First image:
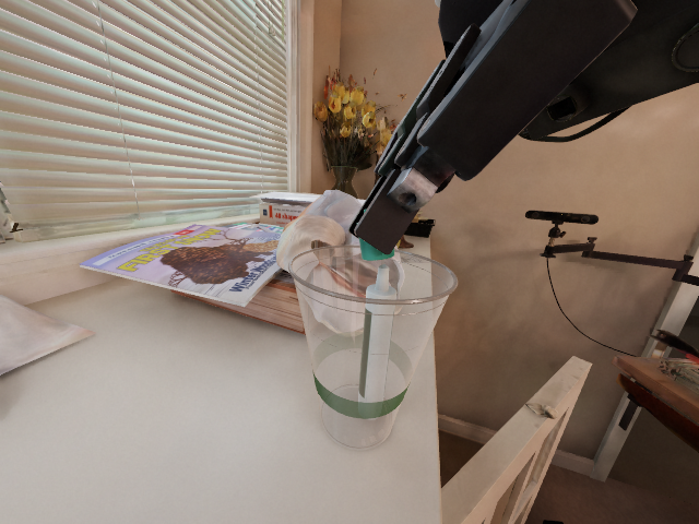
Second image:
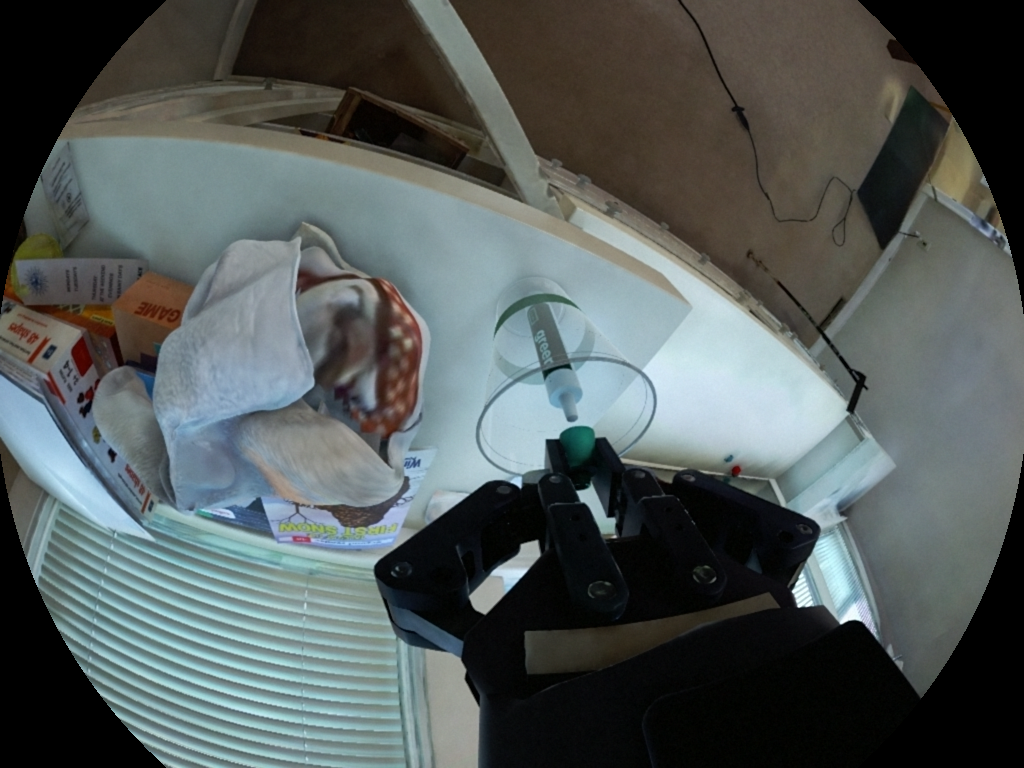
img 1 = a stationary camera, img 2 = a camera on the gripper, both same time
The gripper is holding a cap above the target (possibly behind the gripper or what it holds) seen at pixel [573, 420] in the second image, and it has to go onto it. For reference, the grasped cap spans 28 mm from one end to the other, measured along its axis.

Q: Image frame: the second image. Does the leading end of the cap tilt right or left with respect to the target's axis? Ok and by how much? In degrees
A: 12 deg right
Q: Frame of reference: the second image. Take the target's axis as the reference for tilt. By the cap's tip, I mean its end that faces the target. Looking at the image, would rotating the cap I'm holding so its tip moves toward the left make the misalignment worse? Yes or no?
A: No
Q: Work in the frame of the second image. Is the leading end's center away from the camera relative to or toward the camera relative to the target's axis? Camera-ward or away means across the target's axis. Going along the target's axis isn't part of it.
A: away
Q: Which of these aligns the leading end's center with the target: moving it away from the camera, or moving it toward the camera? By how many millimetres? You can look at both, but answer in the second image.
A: 4.4 mm toward
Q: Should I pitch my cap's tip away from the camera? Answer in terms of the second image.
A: Yes.
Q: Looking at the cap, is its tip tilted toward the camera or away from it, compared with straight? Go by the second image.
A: toward
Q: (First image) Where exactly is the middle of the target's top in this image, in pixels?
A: (384, 264)
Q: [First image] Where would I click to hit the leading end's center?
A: (378, 257)
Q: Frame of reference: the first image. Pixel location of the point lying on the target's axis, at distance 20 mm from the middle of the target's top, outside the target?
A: (388, 230)
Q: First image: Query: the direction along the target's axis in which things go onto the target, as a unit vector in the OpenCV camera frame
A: [-0.07, 0.95, 0.30]
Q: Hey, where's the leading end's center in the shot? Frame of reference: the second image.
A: (576, 433)
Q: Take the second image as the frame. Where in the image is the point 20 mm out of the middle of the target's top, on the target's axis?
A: (583, 454)
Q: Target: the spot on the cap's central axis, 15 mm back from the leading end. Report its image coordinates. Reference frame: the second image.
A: (578, 462)
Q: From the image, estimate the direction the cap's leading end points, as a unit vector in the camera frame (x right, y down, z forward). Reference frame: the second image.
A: [0.03, -0.81, 0.58]
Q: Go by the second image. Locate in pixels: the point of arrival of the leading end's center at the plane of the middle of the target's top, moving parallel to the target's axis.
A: (574, 426)
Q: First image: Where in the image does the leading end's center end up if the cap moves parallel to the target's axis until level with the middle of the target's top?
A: (377, 265)
